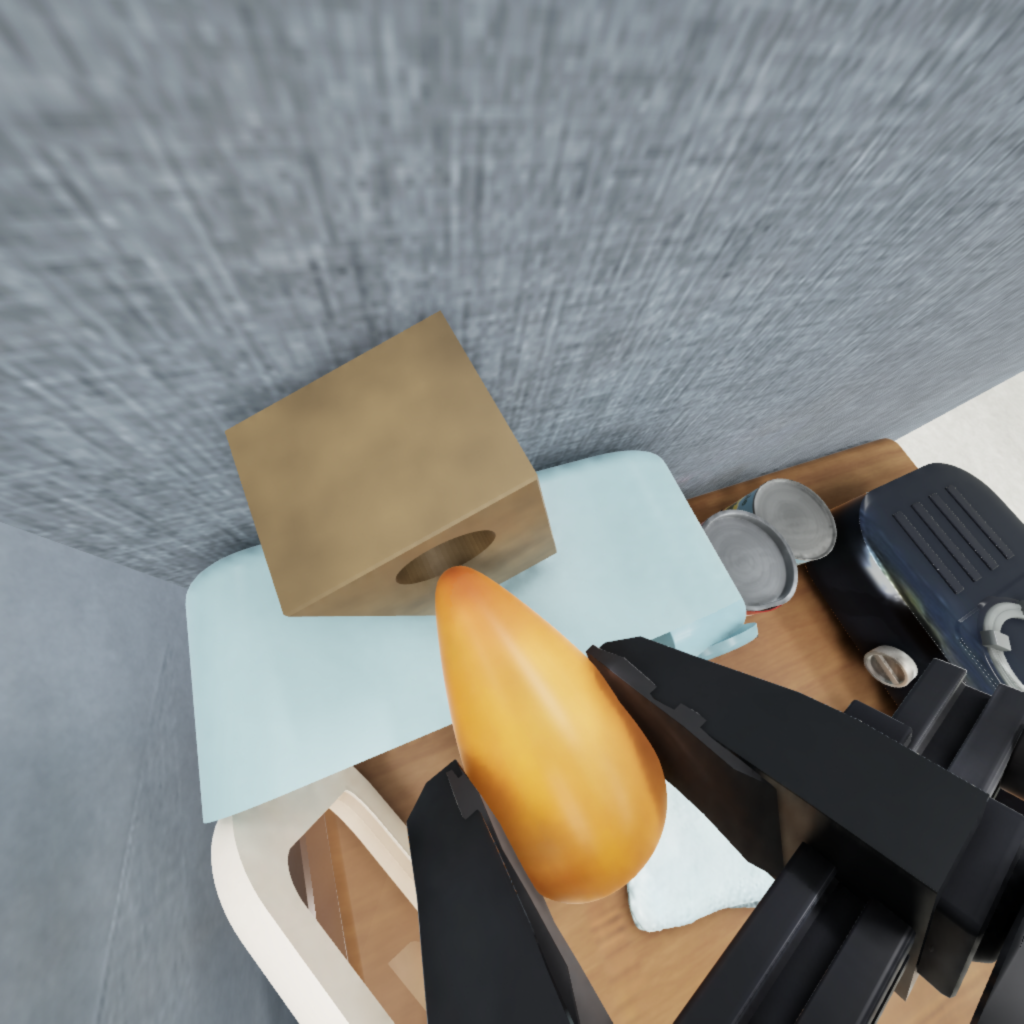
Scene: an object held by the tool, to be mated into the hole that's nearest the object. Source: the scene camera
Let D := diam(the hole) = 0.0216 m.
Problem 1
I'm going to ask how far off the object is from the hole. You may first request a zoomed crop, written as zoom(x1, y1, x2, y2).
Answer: zoom(250, 484, 790, 1024)
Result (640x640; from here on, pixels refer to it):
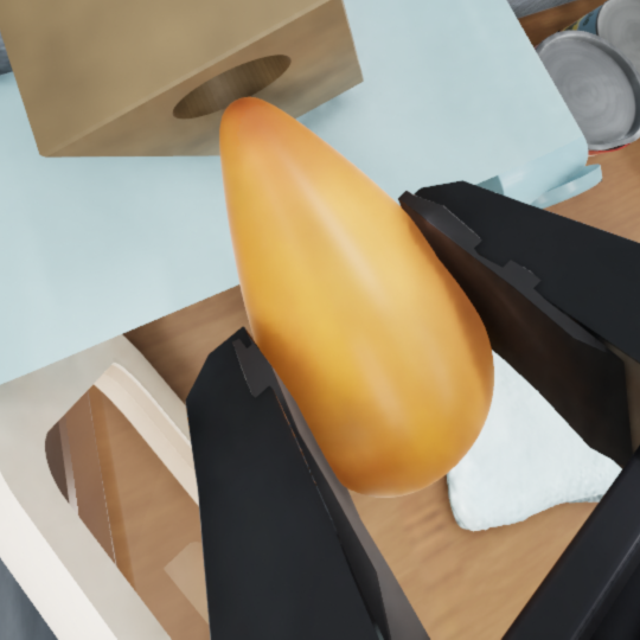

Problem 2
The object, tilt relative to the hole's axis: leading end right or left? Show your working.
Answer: Leading end at [234, 100]
50 mm back along its center line: [401, 385]
If it were straight, that would be at [376, 402]
The difference has a component of 30.1 px right
At about 7.0 px/mm, that's 30.1 / 7.0 = 4.3 mm
Its back end leans asin(4.3 / 50) = 5° that way, so its leading end points left
=> Left

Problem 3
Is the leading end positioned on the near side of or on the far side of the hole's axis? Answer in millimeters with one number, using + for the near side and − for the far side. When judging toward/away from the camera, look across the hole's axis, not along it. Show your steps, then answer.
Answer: Leading end at [234, 100], hole at [234, 88]
Gap along the axis ≈ 1.1 mm
Pushed straight in, it lands at [232, 95]
Its miss has a component of 5.9 px to the far side
Scale that way ≈ 1.46 px/mm
Offset = 5.9 / 1.46 = 4.0 mm
=> -4.0

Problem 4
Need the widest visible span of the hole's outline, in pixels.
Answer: 130 px

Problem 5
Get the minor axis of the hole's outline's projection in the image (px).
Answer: 34 px

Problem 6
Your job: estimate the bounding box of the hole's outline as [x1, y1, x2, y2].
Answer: [172, 54, 291, 118]

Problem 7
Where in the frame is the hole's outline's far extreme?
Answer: [240, 101]

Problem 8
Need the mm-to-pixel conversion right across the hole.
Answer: 6.0

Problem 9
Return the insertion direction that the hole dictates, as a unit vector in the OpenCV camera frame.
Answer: [-0.46, -0.84, 0.29]

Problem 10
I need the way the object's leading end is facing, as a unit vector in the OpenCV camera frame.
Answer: [-0.53, -0.80, 0.28]
